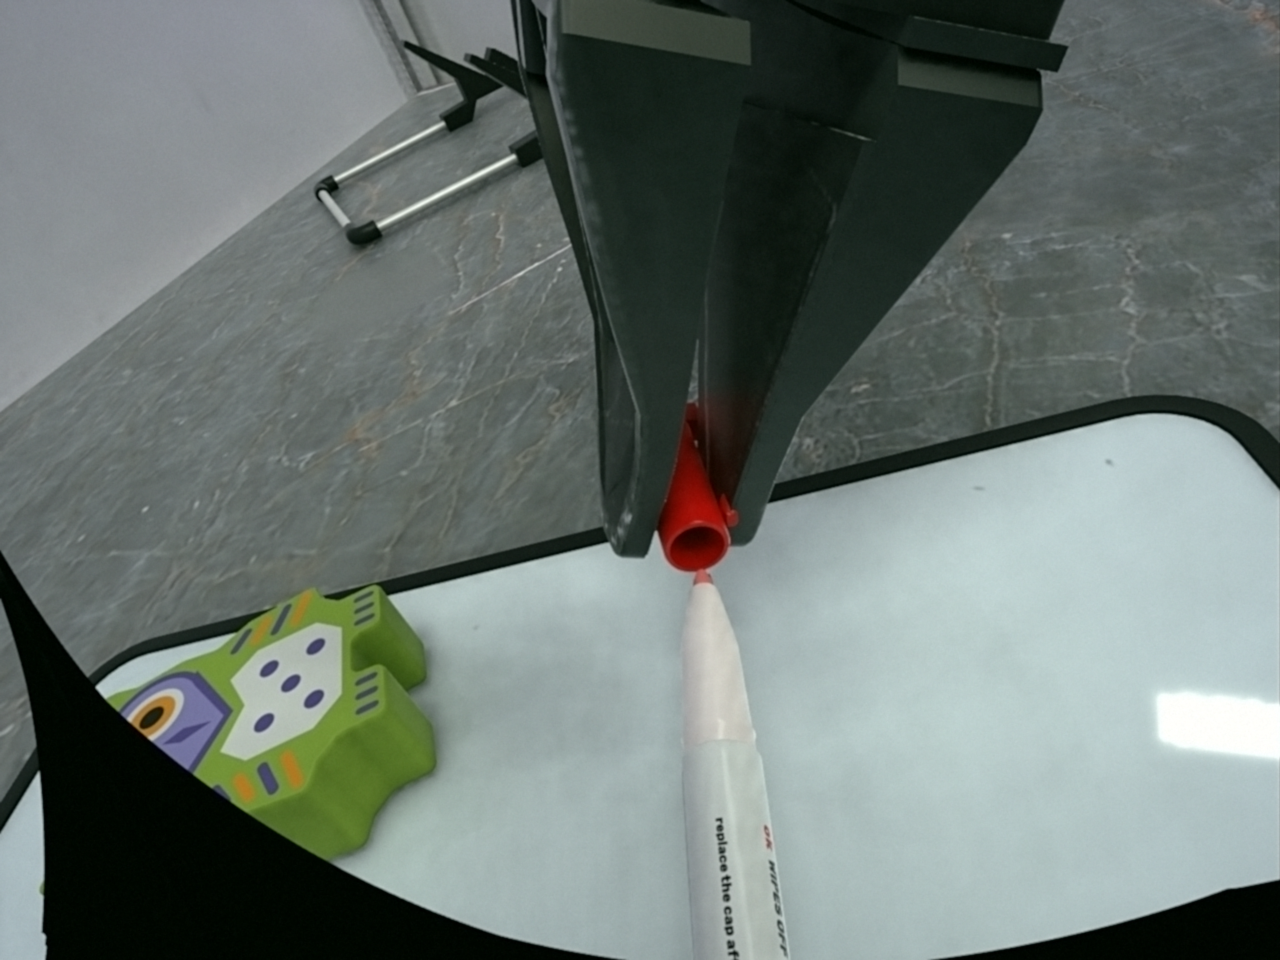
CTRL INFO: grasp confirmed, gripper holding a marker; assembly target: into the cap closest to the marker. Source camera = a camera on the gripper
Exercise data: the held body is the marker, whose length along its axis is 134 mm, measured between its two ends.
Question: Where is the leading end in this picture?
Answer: (701, 571)
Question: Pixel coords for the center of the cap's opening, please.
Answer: (697, 547)
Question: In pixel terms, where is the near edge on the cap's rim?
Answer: (690, 527)
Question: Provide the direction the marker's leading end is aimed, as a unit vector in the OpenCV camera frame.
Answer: [-0.02, -0.64, 0.77]
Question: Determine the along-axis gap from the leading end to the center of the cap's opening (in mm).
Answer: 3.3 mm
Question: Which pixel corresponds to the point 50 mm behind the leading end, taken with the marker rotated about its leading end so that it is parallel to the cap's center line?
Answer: (804, 885)
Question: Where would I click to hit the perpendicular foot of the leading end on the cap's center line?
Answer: (702, 562)
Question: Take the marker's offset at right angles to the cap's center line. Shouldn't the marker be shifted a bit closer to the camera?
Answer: Yes
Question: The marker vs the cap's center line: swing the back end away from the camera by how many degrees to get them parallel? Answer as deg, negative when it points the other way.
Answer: -1
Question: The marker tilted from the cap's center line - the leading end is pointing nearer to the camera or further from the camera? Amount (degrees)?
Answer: Nearer, 1°
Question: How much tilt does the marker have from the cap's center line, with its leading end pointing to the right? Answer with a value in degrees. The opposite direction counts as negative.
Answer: 9
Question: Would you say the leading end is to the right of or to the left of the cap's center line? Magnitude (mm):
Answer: Left, 0.5 mm
